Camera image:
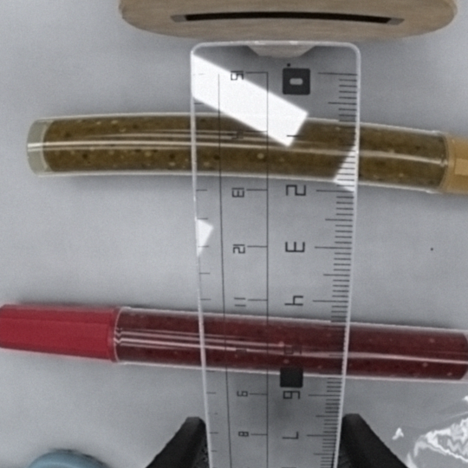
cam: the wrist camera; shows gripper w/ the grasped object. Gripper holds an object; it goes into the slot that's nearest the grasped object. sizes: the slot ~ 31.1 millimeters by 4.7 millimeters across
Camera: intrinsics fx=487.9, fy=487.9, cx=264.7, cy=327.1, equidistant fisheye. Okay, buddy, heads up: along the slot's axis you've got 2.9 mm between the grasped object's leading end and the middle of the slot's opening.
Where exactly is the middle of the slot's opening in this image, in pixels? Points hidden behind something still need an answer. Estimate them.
(288, 15)

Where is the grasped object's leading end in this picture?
(275, 41)

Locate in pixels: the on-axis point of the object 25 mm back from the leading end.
(274, 186)

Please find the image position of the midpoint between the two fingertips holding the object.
(271, 447)

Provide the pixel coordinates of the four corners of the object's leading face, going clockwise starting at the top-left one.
(191, 43), (358, 43), (357, 44), (193, 44)

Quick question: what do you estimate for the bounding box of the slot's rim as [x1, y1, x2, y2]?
[182, 14, 393, 23]

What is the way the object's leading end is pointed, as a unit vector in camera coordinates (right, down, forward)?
[0.00, -0.91, -0.41]

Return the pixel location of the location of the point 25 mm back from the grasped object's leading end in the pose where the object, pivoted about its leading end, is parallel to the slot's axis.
(275, 186)

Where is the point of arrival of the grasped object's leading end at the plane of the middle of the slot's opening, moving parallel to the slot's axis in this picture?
(274, 24)

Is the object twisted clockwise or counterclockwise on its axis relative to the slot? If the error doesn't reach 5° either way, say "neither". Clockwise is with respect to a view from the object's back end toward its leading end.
neither

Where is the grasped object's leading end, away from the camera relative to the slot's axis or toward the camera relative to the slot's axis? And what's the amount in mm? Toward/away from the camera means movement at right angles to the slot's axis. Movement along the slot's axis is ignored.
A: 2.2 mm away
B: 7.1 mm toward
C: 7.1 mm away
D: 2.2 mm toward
C

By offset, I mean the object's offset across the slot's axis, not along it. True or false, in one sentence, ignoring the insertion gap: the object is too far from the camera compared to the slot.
True, it is too far from the camera.

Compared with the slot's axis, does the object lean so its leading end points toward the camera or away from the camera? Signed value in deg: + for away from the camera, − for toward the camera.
-1

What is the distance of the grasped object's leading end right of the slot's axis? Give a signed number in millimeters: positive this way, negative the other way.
-2.1

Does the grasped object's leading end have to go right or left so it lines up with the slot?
right
